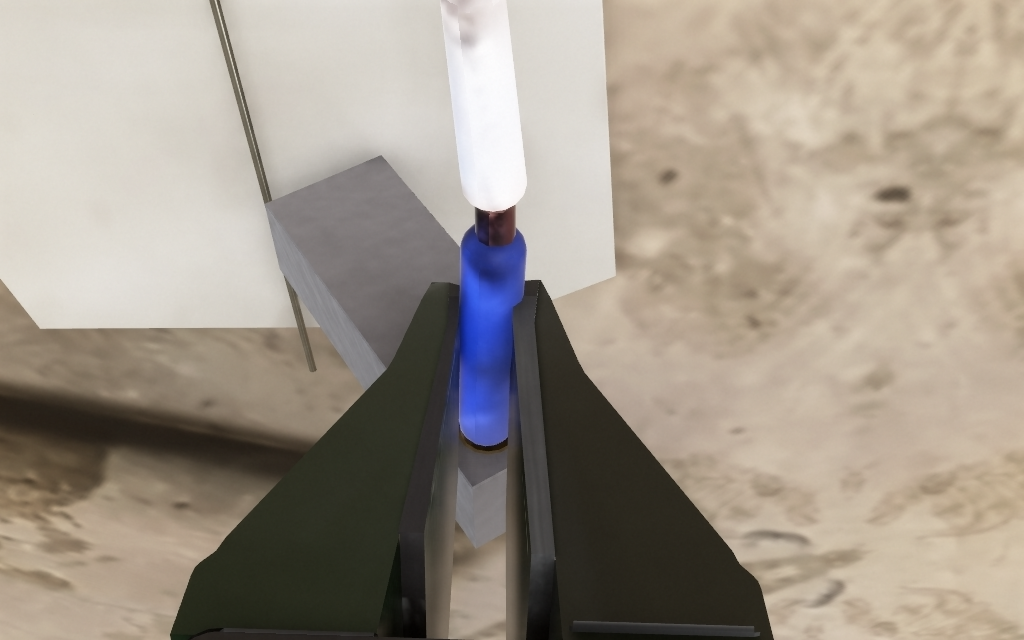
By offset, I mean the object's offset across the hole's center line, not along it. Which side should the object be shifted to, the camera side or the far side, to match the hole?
The far side, 4.5 mm.
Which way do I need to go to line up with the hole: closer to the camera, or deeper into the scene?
Deeper into the scene.
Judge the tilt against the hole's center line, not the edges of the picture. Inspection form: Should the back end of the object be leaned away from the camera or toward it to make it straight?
The back end should be leaned 2° away from the camera.
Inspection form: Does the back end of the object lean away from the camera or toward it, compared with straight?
The back end leans 2° toward the camera.
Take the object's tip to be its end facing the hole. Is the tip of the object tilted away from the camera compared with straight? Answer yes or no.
yes
